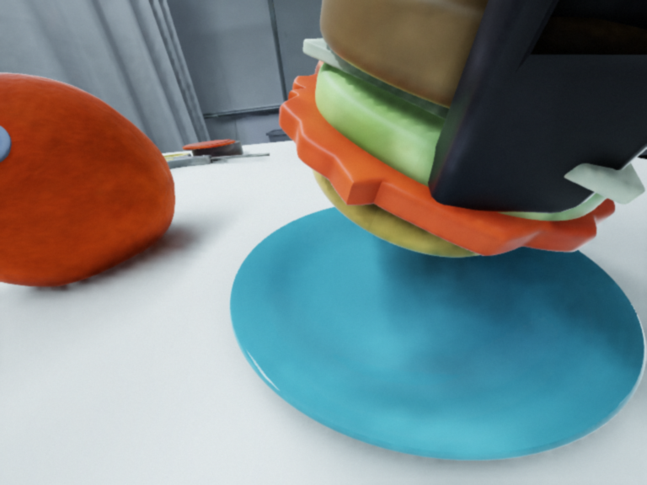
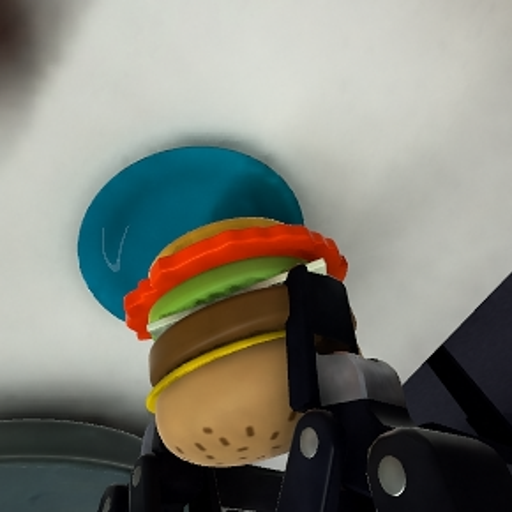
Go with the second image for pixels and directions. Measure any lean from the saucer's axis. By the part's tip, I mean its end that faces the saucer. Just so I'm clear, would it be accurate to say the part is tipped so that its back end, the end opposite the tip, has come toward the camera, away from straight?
No
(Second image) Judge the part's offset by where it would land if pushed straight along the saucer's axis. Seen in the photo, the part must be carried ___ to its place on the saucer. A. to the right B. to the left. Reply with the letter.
B
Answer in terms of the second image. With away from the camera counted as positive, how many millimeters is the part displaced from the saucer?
-5.1 mm
